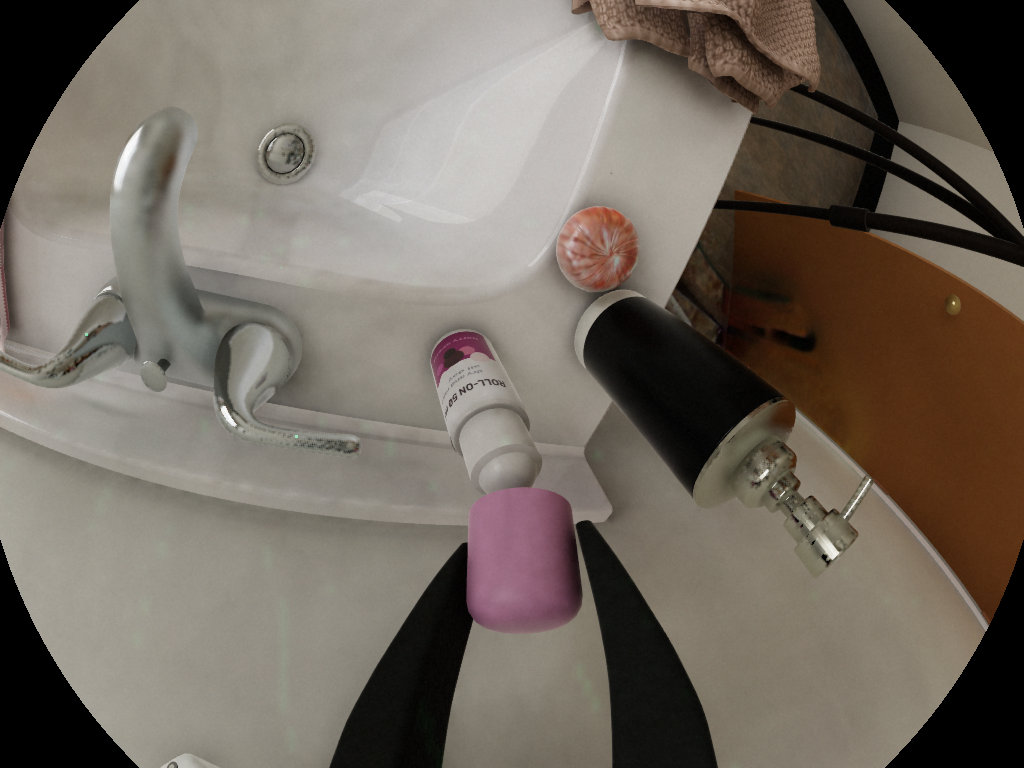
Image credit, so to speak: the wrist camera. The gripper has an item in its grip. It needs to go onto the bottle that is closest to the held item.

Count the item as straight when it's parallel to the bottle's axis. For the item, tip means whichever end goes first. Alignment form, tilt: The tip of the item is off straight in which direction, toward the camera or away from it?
The tip is off straight by 2° toward the camera.

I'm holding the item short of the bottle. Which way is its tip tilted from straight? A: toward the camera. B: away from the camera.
A

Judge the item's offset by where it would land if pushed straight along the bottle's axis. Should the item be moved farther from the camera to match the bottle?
Yes

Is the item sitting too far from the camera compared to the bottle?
No

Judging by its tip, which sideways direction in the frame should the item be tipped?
Left

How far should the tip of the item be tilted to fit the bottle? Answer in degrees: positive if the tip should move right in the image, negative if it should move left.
-16°

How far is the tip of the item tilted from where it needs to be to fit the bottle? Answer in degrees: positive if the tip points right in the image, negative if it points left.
+16°

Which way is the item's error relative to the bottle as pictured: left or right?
Left

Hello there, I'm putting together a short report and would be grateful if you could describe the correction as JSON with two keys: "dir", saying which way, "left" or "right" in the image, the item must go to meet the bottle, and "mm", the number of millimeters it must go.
{"dir": "right", "mm": 1.6}

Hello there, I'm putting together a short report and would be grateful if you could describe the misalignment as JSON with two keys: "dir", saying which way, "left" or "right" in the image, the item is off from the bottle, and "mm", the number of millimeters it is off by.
{"dir": "left", "mm": 1.6}
